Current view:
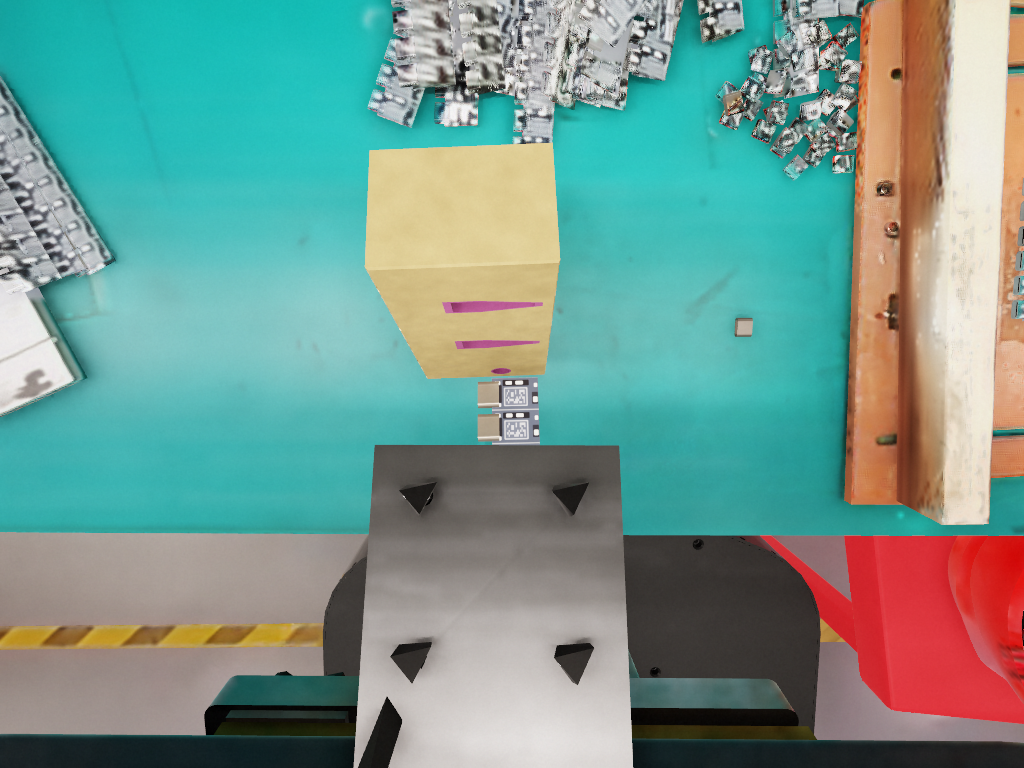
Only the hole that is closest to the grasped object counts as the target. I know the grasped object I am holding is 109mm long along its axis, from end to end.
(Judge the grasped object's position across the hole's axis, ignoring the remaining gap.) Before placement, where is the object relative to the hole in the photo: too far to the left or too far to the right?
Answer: It's too far to the right.
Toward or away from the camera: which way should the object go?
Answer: Toward the camera
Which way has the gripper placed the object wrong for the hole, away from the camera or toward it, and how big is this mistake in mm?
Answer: Away from the camera, 1.7 mm.
